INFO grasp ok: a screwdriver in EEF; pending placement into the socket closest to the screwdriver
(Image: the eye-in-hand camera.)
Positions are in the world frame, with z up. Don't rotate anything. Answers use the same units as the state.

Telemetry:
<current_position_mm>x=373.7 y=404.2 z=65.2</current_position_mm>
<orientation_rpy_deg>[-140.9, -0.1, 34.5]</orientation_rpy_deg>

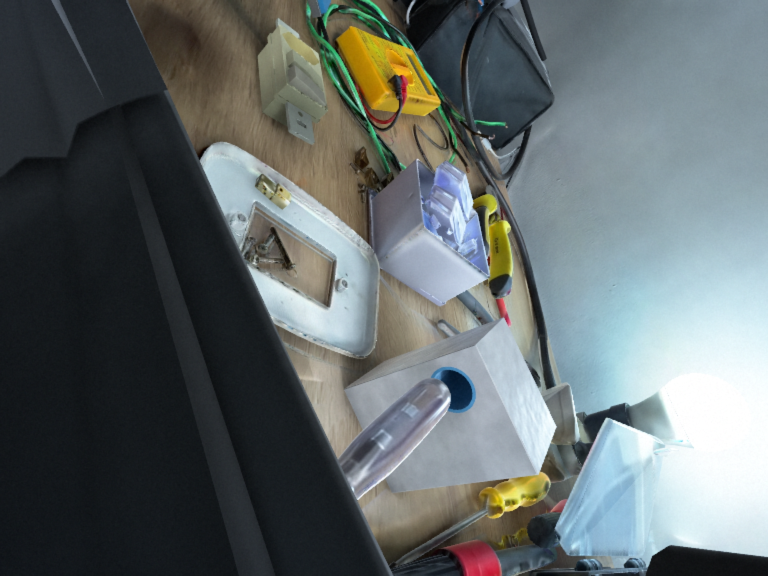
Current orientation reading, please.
[-140.9, -0.1, 34.5]
